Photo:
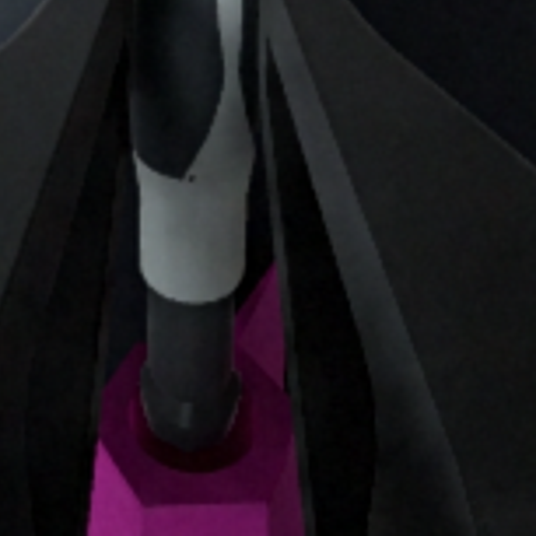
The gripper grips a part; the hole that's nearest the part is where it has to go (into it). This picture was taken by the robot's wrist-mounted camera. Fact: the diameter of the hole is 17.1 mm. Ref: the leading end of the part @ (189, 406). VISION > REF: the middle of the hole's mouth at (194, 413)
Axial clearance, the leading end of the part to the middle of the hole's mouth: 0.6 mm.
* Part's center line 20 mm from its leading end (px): (192, 250)
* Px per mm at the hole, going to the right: 7.7
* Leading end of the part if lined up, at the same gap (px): (194, 408)
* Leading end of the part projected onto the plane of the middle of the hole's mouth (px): (189, 411)
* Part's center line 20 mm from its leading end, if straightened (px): (192, 243)
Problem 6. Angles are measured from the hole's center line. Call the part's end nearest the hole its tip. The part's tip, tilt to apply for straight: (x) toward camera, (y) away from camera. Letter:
x
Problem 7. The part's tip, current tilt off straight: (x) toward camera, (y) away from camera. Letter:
y
